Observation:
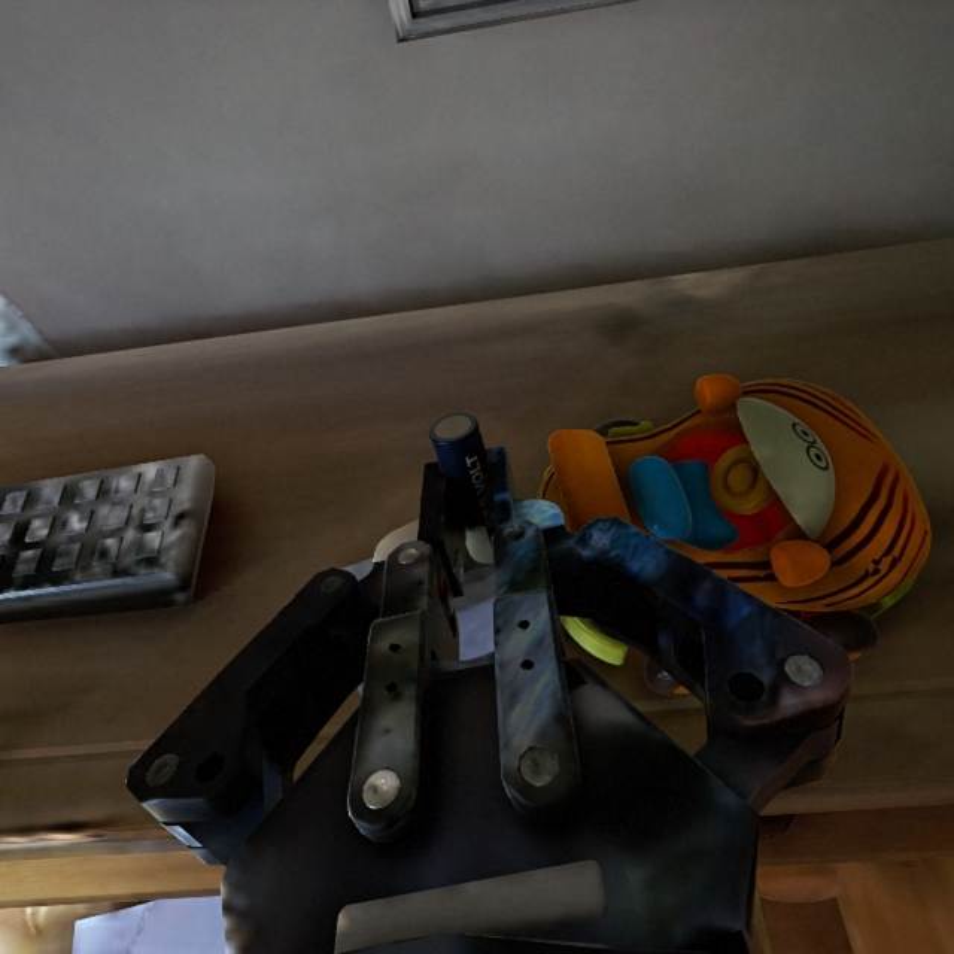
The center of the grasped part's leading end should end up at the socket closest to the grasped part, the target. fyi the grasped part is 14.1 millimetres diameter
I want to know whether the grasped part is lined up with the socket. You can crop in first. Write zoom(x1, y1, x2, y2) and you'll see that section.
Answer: zoom(410, 390, 620, 600)
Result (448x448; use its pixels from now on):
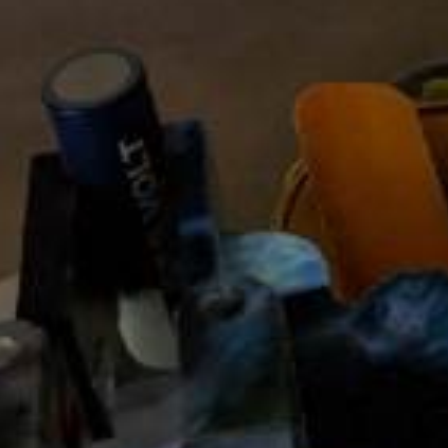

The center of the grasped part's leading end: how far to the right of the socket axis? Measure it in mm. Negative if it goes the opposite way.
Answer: +7.1

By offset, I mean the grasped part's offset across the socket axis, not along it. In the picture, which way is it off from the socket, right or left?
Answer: right

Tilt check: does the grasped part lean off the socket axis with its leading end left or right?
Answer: right

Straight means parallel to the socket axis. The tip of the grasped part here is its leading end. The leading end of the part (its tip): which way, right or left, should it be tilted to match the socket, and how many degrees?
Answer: Left, 2°

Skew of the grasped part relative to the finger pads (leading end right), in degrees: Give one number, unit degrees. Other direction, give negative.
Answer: 0

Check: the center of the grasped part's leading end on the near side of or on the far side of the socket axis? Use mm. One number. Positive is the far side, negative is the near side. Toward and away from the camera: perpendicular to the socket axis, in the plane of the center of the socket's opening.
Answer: +0.4

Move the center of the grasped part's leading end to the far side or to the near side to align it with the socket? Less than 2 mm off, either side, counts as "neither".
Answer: neither

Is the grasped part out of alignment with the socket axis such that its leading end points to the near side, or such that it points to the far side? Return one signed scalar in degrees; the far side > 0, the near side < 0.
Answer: +6

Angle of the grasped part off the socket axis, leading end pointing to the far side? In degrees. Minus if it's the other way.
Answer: +6

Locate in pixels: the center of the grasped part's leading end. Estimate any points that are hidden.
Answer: (173, 340)

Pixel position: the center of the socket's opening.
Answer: (133, 366)

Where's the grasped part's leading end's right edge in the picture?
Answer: (216, 326)

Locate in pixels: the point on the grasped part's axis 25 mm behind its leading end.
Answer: (136, 220)

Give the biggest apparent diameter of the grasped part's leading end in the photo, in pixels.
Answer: 90

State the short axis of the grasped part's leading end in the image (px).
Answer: 65

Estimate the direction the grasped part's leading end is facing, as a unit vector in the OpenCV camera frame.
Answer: [0.23, 0.75, 0.62]

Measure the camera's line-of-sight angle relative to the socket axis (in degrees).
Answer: 50

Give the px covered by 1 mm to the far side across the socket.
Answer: 4.2

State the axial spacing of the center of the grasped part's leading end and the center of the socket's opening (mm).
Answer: 2.5

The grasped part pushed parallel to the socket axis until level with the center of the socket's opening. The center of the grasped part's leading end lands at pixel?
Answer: (176, 352)
